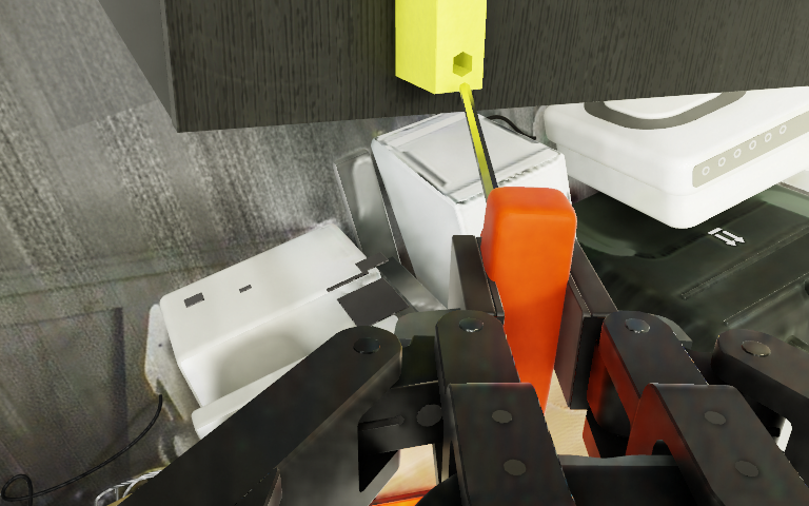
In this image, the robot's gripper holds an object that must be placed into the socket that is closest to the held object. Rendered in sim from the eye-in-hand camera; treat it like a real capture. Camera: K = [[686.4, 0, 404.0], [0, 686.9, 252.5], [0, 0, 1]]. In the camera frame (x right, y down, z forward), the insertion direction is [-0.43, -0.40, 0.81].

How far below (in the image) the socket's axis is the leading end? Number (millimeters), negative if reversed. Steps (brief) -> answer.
Leading end at (464, 86), socket at (462, 64)
Gap along the axis ≈ 5.9 mm
Pushed straight in, it lands at (457, 84)
Its miss has a component of 20.2 px down in the image
Scale that way ≈ 2.45 px/mm
Offset = 20.2 / 2.45 = 8.2 mm
=> 8.2
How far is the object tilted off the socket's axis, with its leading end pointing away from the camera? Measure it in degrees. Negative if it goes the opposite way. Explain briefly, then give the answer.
Leading end at (464, 86)
50 mm back along its center line: (474, 132)
If it were straight, that would be at (533, 115)
The difference has a component of 39.9 px closer to the camera
At about 2.24 px/mm, that's 39.9 / 2.24 = 17.8 mm
Its rear end leans asin(17.8 / 50) = 21° that way, so its leading end points farther from the camera
=> 21
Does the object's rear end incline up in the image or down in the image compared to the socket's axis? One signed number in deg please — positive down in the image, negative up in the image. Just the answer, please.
15
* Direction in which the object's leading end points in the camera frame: [0.00, -0.53, 0.85]
